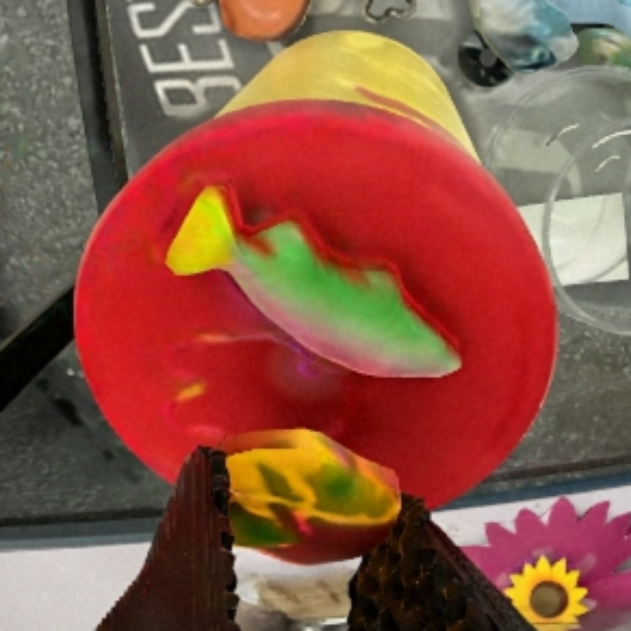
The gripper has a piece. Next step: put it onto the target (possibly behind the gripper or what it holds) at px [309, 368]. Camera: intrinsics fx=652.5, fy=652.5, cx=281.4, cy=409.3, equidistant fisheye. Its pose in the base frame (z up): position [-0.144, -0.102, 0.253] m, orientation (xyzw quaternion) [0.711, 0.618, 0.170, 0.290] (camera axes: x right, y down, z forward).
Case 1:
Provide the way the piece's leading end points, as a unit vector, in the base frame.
[-0.01, -0.07, -1.00]
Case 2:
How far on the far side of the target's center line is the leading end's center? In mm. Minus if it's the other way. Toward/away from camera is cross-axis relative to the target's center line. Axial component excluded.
7.6
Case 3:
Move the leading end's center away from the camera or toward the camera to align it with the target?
toward
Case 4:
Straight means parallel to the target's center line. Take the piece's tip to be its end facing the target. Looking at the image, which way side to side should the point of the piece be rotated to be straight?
Right
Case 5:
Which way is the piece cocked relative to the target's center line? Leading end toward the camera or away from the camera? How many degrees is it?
0 degrees
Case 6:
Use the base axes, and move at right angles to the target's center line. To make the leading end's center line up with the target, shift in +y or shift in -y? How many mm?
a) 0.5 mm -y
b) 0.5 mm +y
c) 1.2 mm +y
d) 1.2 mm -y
c
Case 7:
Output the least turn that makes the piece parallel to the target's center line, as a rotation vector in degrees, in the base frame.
[4, -1, 0]
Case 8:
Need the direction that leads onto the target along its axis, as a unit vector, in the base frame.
[0.00, 0.00, -1.00]
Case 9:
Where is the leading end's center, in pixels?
(296, 491)
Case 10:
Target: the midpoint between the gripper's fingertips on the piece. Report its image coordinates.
(294, 501)
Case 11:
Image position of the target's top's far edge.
(286, 530)
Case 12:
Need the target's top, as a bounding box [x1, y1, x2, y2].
[72, 120, 557, 532]
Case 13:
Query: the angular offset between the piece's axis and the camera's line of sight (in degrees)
46
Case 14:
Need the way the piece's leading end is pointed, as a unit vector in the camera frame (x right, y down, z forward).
[0.05, -0.63, 0.78]
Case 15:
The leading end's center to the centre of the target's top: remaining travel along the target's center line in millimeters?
22.3 mm
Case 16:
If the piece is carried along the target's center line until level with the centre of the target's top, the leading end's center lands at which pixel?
(308, 403)
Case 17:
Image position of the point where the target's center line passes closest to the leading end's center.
(296, 455)
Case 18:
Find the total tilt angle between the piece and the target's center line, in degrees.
4
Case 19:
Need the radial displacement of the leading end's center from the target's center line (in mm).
7.6
